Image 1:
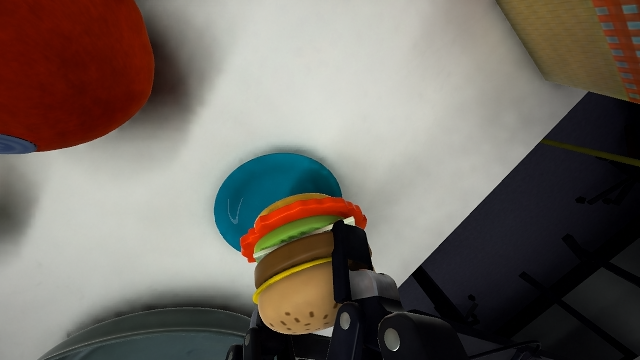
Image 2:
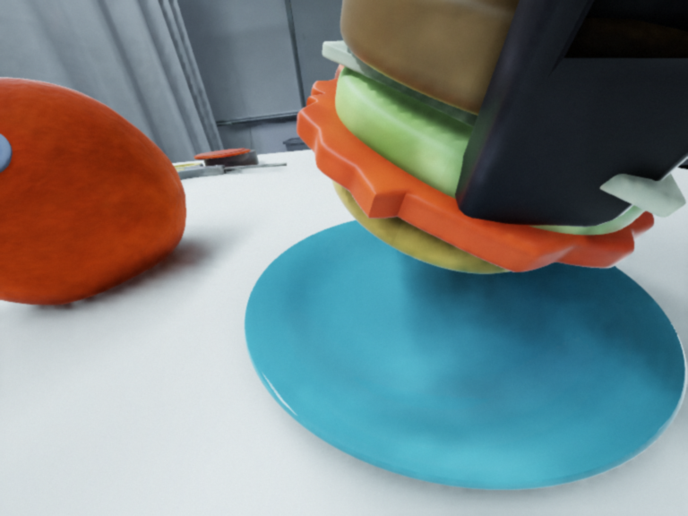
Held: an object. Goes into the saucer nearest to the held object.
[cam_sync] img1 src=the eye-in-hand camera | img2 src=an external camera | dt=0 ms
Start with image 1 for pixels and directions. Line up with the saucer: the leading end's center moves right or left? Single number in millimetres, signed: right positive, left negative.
-11.1

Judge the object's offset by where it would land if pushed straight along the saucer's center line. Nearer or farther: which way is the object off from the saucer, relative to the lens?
Nearer

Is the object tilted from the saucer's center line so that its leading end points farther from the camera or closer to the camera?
closer
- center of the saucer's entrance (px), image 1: (283, 212)
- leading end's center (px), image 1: (299, 217)
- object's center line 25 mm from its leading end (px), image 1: (306, 251)
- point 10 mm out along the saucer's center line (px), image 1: (283, 219)
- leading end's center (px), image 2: (433, 195)
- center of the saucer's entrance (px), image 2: (419, 270)
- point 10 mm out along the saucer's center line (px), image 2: (421, 239)
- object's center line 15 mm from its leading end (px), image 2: (458, 145)
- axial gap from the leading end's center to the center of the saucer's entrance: 18.5 mm
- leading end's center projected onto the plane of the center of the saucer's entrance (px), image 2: (429, 251)
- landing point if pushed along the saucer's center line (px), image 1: (296, 204)
